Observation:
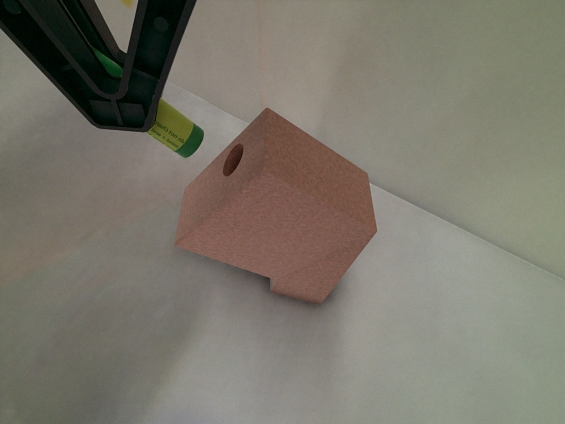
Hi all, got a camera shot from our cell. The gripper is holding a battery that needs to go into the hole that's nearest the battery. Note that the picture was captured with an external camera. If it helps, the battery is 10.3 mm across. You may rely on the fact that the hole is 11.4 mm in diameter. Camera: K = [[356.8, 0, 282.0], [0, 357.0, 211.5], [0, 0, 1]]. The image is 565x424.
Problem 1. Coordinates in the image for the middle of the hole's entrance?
(232, 159)
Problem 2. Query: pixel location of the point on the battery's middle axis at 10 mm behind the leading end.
(168, 126)
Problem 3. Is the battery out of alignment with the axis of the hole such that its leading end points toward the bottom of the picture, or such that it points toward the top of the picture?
down
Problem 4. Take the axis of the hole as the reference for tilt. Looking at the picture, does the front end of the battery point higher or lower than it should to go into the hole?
lower
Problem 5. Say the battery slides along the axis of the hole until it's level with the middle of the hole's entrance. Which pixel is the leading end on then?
(229, 163)
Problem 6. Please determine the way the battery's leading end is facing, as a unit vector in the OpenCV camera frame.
[0.64, 0.45, 0.62]
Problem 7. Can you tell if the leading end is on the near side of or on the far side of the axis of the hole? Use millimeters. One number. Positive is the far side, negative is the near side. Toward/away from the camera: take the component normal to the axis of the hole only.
1
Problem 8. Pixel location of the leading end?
(196, 146)
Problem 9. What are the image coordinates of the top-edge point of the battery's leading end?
(206, 132)
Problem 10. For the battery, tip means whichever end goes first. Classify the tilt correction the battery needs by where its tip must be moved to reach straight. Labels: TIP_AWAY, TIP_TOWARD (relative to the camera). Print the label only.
TIP_TOWARD
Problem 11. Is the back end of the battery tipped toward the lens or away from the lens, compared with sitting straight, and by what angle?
Toward the lens, 6.1°
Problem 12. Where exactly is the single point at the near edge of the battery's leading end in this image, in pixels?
(202, 149)
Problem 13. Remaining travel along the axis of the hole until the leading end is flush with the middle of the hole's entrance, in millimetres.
12 mm
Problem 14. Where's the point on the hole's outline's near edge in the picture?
(239, 163)
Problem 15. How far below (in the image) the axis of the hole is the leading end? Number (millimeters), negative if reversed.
1
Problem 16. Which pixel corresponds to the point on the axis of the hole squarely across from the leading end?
(199, 142)
